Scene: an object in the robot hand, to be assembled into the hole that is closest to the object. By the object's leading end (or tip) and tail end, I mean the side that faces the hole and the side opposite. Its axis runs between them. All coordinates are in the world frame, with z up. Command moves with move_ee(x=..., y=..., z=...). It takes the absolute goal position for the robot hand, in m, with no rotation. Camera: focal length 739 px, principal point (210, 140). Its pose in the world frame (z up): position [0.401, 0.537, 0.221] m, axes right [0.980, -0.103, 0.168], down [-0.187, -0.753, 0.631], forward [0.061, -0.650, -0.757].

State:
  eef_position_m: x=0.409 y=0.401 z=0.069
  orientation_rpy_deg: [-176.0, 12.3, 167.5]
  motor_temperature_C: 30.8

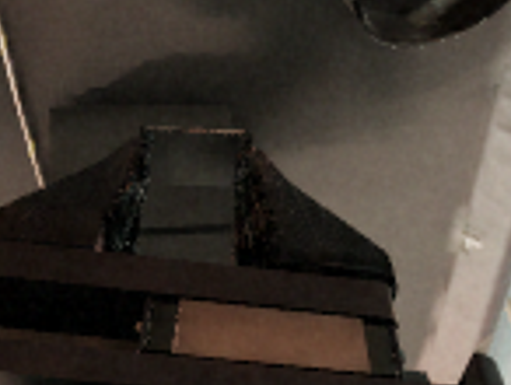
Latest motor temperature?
30.8 C
